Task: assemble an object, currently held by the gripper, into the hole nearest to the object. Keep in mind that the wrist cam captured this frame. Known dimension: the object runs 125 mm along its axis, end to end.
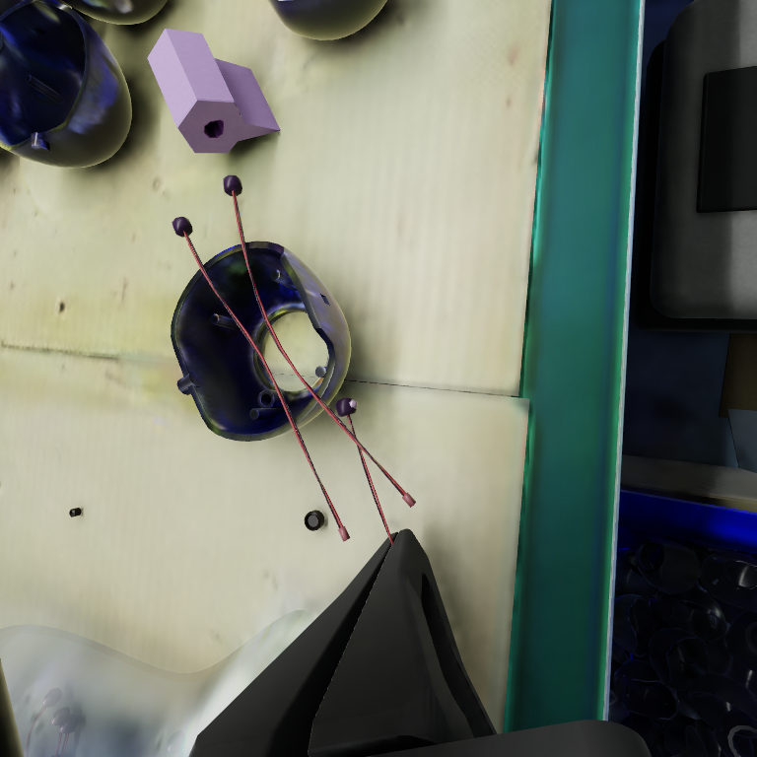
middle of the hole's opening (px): (213, 128)
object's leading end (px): (343, 399)
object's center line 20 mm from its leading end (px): (363, 458)
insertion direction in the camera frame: [-0.42, -0.88, 0.20]
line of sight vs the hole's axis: 44°
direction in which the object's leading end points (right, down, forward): [-0.33, -0.92, 0.20]
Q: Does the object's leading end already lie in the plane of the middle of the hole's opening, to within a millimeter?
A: no
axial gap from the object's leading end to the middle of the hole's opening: 120.5 mm
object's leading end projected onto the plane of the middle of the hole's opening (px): (216, 117)
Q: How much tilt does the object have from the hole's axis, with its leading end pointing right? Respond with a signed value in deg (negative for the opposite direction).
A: 6
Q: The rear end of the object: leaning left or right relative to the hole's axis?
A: left
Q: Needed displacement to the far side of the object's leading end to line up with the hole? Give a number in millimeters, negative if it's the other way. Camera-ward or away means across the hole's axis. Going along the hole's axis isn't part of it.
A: 4.5
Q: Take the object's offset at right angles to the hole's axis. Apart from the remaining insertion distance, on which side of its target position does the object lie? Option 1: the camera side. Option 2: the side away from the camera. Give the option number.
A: 1
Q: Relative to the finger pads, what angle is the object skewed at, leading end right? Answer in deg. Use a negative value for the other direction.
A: 1
